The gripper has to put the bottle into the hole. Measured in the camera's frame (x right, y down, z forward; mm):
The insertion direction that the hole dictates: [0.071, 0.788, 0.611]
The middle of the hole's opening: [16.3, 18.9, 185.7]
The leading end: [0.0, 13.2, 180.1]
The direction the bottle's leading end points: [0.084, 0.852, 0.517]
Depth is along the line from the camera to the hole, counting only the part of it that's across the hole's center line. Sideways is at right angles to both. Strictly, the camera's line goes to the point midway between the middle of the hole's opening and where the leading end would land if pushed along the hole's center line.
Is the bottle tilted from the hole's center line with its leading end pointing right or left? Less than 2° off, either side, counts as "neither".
neither

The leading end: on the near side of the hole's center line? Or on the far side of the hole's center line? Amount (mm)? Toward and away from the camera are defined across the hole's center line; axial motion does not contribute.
near side, 1 mm

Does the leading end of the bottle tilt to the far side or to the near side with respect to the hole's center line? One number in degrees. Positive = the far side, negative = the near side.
-6

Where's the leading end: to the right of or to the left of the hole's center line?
left
